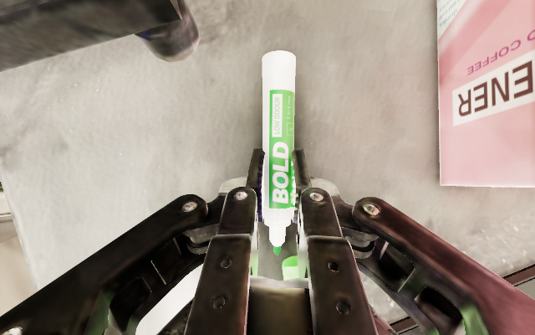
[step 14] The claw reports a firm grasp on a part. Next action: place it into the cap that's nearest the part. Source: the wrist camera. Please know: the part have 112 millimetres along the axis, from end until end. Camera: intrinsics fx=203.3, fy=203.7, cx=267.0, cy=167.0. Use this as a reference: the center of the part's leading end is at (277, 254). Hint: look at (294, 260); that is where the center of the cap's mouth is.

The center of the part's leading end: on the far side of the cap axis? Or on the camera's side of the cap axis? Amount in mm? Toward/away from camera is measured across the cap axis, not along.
4 mm to the far side
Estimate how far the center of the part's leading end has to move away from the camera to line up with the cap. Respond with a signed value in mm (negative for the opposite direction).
-4
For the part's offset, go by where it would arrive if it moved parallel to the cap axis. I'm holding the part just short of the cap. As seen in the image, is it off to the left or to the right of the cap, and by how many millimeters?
To the left, 9 mm
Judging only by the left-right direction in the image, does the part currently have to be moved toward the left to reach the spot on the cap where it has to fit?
No
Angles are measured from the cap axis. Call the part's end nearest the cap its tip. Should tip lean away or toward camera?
toward
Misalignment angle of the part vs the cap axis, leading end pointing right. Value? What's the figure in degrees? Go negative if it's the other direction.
-12.4
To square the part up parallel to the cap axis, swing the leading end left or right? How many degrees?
12.4° right
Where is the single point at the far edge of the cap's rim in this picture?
(293, 256)
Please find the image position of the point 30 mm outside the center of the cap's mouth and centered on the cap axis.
(283, 209)
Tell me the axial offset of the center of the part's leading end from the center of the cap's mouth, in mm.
4
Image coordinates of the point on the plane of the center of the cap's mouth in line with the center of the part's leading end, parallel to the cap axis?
(278, 261)
